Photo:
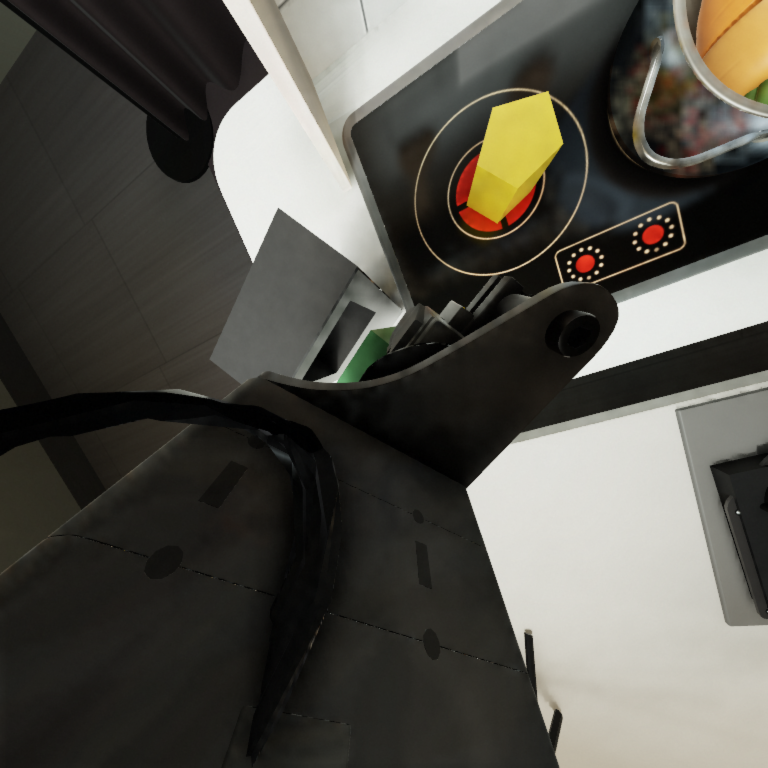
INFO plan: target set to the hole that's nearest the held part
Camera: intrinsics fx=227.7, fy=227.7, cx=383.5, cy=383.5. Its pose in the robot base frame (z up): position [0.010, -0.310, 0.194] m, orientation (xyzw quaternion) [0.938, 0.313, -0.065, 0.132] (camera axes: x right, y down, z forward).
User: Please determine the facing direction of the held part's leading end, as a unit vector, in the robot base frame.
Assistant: [-1.00, 0.02, -0.03]

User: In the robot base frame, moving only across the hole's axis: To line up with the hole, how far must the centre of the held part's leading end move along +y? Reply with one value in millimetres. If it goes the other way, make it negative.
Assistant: -0.6

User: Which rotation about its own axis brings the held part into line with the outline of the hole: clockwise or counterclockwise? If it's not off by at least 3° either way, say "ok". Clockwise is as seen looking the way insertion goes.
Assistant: clockwise

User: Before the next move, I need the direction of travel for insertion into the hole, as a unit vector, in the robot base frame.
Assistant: [-1.00, 0.00, 0.00]

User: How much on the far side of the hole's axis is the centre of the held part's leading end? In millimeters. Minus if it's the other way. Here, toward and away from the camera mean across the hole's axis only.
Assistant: -3.8

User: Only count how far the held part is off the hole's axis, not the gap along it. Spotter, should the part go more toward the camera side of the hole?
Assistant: No

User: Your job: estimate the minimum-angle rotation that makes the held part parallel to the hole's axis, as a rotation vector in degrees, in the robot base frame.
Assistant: [0, 2, 1]

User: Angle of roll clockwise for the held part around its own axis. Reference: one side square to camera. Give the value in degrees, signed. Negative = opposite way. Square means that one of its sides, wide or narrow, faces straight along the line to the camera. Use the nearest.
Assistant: -22

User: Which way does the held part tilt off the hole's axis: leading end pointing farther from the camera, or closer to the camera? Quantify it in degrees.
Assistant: farther, 1°

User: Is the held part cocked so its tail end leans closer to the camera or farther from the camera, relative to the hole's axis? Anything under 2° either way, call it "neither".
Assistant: neither
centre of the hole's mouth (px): [341, 345]
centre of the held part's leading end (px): [362, 362]
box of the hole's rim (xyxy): [297, 300, 376, 387]
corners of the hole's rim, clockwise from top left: [350, 300], [376, 312], [336, 372], [297, 387]
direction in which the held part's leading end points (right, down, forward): [-0.78, -0.63, 0.06]
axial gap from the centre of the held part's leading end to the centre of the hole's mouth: 13.2 mm
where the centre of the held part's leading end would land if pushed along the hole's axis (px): [339, 344]
